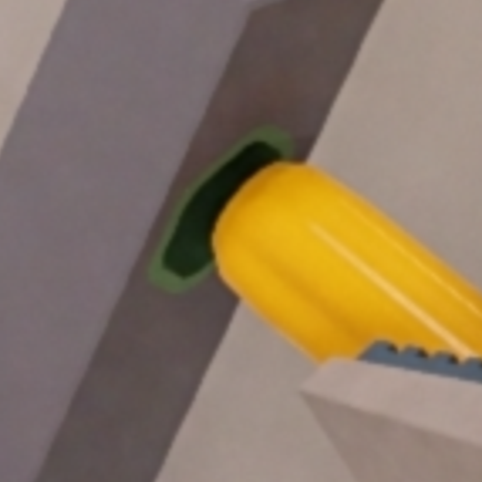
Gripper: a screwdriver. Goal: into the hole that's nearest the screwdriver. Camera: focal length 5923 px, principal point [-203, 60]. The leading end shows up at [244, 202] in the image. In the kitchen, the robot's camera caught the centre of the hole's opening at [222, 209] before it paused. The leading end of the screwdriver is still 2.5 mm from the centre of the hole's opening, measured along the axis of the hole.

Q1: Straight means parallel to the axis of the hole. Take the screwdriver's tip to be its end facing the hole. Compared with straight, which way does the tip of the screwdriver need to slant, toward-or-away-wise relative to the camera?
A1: Away from the camera

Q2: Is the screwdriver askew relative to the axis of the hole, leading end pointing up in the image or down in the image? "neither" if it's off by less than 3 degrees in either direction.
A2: neither

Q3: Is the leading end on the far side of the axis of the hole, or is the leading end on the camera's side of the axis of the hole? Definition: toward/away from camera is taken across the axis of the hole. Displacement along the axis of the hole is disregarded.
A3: Camera's side

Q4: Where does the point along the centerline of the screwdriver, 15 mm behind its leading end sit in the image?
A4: [379, 312]

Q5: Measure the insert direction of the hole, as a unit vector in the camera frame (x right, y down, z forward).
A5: [-0.70, -0.57, 0.43]

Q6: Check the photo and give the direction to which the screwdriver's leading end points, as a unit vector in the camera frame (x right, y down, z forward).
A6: [-0.70, -0.59, 0.39]

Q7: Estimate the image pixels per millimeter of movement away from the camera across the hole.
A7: 4.4

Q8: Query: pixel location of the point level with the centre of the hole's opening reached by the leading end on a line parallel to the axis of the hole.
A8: [222, 185]

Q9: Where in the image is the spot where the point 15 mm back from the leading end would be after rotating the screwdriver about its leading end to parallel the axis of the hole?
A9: [379, 309]
